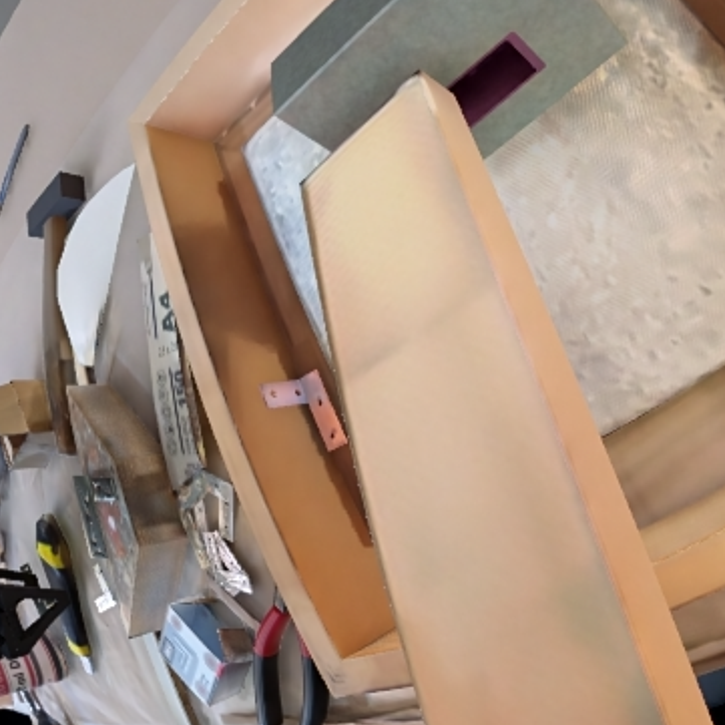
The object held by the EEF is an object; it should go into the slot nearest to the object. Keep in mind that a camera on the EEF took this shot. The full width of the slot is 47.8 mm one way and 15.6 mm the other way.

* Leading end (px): (374, 139)
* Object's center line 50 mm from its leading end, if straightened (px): (413, 288)
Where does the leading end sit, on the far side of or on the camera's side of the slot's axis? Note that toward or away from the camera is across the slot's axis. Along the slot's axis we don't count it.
Camera's side
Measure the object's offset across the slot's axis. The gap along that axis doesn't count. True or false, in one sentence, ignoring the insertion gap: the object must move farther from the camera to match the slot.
True, it must move farther from the camera.
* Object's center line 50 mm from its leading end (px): (421, 293)
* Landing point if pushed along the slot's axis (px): (368, 116)
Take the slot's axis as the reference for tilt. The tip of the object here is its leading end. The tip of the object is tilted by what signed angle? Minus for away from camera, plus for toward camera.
+3°
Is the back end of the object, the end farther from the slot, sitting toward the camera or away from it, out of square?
Away from it
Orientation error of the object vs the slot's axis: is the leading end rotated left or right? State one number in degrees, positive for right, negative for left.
-1
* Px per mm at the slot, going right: 3.4
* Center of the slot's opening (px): (459, 108)
